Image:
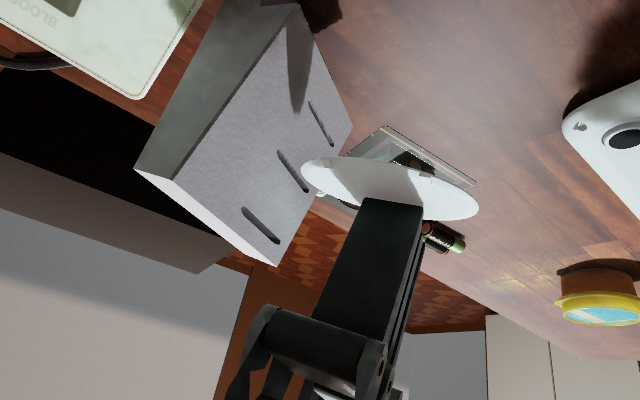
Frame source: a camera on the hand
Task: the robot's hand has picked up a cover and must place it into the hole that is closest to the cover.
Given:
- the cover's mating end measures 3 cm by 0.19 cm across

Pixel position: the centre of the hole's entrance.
(293,173)
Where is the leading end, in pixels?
(302,174)
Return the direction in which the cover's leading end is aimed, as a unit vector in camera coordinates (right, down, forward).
[-0.89, -0.20, 0.41]
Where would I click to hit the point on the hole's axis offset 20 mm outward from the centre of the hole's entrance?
(332,181)
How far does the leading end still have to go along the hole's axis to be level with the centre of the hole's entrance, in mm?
6.2 mm
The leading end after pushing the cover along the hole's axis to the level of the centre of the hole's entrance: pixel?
(291,171)
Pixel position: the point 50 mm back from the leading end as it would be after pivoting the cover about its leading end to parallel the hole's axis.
(417,199)
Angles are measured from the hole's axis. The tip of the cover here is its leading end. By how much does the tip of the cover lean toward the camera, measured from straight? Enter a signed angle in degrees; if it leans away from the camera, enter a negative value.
8.5°
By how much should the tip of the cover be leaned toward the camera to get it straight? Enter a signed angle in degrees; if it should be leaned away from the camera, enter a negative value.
-8.5°
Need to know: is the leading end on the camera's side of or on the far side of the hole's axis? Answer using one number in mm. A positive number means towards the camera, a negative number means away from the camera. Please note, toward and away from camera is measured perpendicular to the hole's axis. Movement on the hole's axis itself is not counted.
+2.1
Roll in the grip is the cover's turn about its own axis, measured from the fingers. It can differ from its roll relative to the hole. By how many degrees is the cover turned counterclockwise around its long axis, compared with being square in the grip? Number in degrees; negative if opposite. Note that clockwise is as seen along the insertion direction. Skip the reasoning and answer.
+8.6
